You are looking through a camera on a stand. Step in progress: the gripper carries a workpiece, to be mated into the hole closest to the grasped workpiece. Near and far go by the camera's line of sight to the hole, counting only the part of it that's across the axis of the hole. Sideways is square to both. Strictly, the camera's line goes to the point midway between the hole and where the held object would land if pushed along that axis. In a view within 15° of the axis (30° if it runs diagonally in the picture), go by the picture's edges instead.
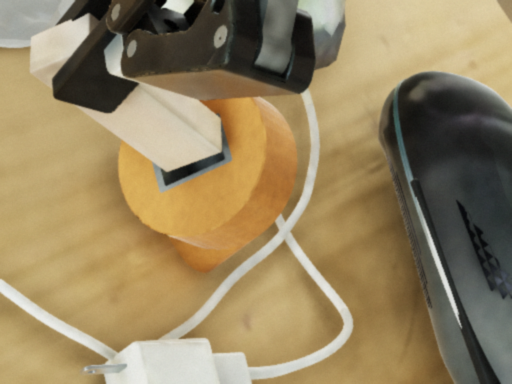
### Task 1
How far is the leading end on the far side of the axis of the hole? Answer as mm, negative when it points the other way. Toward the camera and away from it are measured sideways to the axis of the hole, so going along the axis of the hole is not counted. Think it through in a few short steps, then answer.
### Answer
Leading end at (193, 145), hole at (189, 153)
Gap along the axis ≈ 5.8 mm
Pushed straight in, it lands at (201, 149)
Its miss has a component of 9.3 px to the near side
Scale that way ≈ 2.4 px/mm
Offset = 9.3 / 2.4 = 3.9 mm
Answer: -3.9

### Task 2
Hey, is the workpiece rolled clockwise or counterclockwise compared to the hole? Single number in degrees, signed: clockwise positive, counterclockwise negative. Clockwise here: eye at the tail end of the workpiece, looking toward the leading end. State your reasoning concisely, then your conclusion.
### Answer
Across its leading end, its midline runs from (166, 155) to (222, 135)
Matched to the hole, that would run from (166, 159) to (221, 131)
So it's rolled about 7° clockwise
Answer: 7

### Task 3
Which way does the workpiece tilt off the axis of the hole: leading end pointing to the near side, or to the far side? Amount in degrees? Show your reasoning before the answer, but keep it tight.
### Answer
Leading end at (193, 145)
50 mm back along its center line: (107, 79)
If it were straight, that would be at (119, 107)
The difference has a component of 25.9 px to the far side
At about 2.54 px/mm, that's 25.9 / 2.54 = 10.2 mm
Its tail end leans asin(10.2 / 50) = 12° that way, so its leading end points to the near side
Answer: near side, 12°

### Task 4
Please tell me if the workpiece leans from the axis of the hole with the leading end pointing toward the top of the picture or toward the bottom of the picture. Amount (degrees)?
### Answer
down, 8°
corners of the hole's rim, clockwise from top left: (154, 147), (214, 119), (225, 159), (165, 186)
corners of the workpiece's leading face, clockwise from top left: (166, 139), (221, 118), (222, 152), (166, 173)
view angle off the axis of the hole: 32°
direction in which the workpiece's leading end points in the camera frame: [0.53, 0.41, 0.75]
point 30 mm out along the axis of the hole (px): (146, 132)
